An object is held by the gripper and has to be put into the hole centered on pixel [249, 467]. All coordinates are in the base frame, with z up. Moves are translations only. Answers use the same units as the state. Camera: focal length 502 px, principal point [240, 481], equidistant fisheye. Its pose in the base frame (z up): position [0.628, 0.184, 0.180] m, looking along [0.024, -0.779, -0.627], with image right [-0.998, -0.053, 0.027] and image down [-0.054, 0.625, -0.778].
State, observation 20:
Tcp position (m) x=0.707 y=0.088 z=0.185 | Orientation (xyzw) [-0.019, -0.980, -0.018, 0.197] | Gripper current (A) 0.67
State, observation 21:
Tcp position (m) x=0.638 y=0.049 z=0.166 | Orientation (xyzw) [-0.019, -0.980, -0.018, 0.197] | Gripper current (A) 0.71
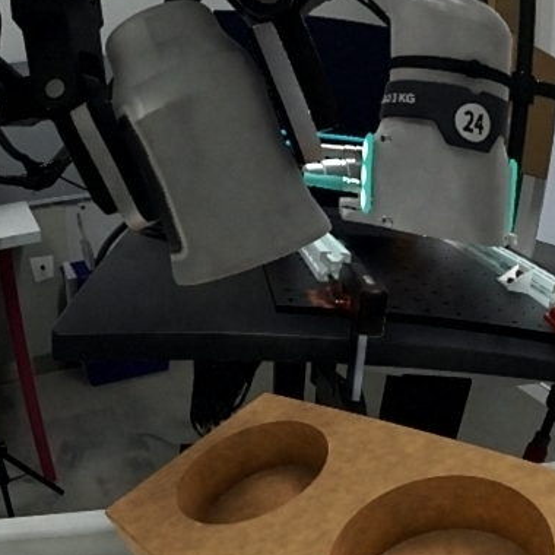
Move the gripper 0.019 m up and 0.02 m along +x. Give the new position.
x=0.658 y=0.049 z=0.185
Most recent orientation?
[-0.019, -0.980, -0.018, 0.197]
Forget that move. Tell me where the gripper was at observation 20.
x=0.707 y=0.088 z=0.185
